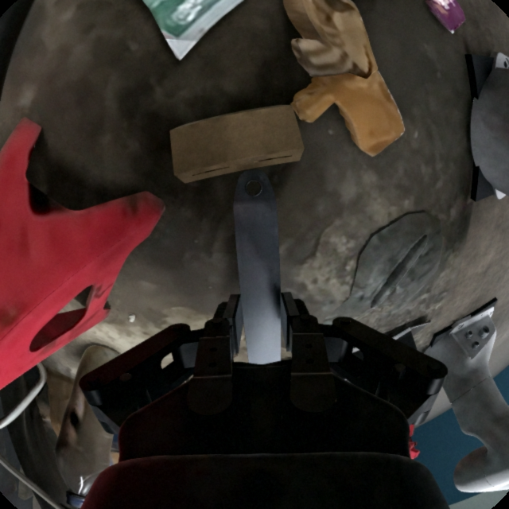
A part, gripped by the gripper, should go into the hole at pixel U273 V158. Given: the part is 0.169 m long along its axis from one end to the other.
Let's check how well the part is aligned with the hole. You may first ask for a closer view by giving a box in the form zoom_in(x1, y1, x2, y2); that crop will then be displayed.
zoom_in(140, 130, 340, 330)
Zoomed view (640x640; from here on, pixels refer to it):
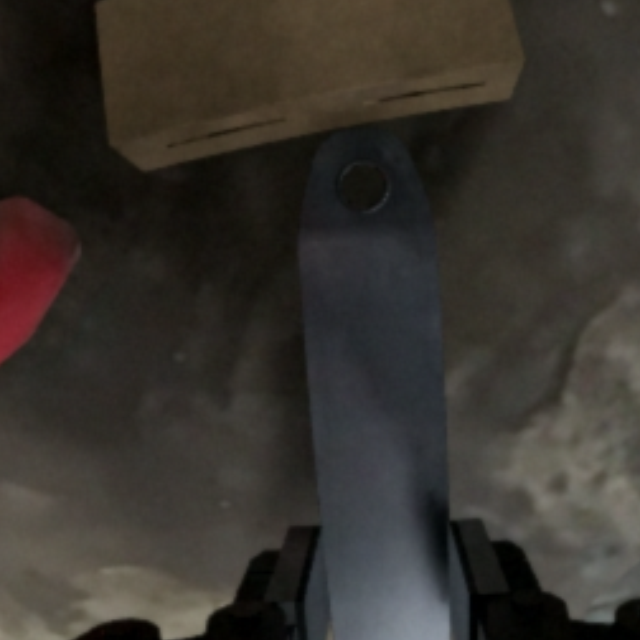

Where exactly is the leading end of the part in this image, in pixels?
(359, 127)

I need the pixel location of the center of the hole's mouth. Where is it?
(424, 92)

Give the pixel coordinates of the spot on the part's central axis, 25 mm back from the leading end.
(368, 260)

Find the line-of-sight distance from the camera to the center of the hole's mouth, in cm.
14.3 cm

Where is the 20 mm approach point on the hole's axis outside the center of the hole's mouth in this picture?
(447, 195)

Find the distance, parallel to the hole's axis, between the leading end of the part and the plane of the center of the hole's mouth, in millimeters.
3.3 mm

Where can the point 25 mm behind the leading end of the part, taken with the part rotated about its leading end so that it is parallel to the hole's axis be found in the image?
(384, 256)

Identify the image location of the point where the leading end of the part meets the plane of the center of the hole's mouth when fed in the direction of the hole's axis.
(356, 111)

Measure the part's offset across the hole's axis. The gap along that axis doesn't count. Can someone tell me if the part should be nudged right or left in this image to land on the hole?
It should be nudged right.

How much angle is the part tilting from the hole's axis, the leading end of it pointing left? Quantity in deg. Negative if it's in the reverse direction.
-8

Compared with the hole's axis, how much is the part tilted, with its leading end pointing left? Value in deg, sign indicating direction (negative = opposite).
-8

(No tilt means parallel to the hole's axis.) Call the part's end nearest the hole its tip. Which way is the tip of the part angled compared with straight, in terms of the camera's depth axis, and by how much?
Toward the camera, 10°

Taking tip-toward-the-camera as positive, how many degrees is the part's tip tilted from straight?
10 degrees
